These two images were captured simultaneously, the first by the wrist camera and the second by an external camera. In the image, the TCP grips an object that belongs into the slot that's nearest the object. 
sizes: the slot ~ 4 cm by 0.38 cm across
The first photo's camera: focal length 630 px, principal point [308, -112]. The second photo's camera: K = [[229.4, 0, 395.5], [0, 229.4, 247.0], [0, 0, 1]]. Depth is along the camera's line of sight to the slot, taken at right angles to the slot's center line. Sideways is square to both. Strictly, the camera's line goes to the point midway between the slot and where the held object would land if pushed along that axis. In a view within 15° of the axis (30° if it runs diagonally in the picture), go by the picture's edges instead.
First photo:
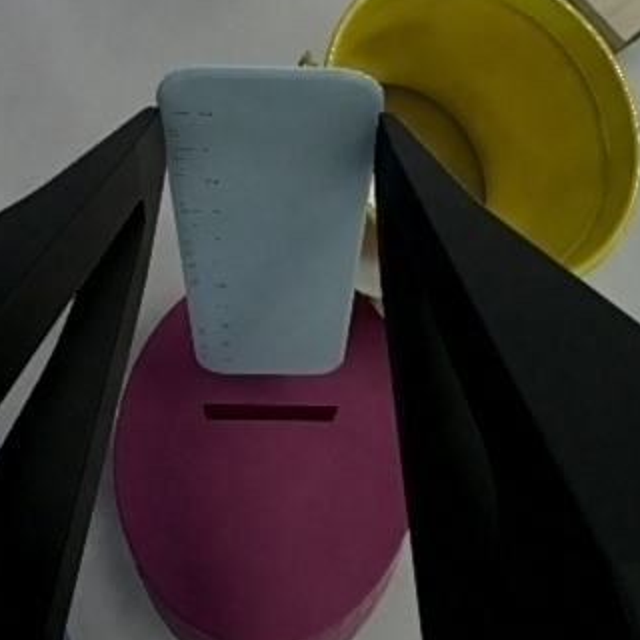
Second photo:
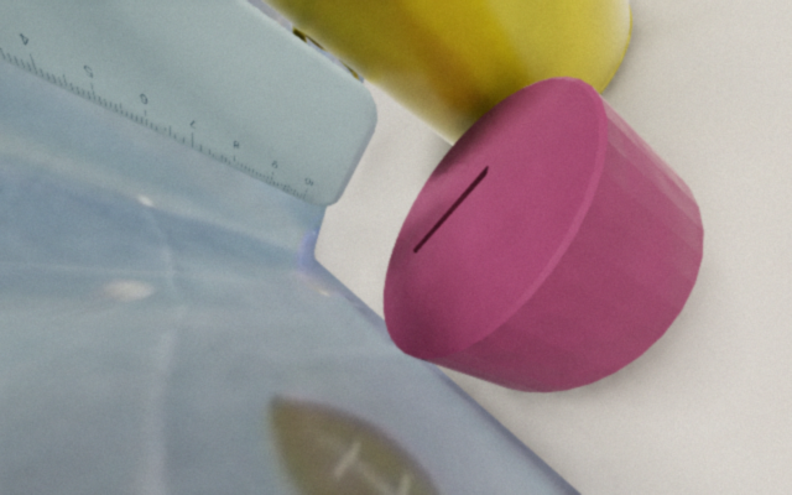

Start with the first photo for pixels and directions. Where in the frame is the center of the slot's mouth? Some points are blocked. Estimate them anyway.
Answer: [269, 412]
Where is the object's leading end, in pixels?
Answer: [269, 372]
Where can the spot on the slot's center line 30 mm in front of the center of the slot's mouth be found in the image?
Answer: [268, 364]
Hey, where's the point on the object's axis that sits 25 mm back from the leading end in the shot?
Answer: [269, 331]
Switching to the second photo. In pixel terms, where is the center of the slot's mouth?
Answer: [445, 216]
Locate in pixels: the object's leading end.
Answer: [356, 168]
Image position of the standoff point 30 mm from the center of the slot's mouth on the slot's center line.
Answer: [366, 171]
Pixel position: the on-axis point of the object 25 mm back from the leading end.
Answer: [265, 117]
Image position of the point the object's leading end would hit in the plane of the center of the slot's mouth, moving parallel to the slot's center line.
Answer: [447, 220]
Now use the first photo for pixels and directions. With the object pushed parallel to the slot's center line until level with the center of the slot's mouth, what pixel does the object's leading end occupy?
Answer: [271, 425]
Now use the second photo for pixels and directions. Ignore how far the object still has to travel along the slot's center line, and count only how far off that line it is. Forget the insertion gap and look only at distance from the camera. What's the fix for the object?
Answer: Move it away from the camera.
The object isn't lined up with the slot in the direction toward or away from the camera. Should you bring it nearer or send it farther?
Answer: Farther
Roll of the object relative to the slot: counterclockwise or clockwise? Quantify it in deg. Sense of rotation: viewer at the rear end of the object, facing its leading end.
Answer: 0.6 deg counterclockwise
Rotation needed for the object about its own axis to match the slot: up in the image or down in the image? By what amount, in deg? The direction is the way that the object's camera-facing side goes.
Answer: 0.6 deg down
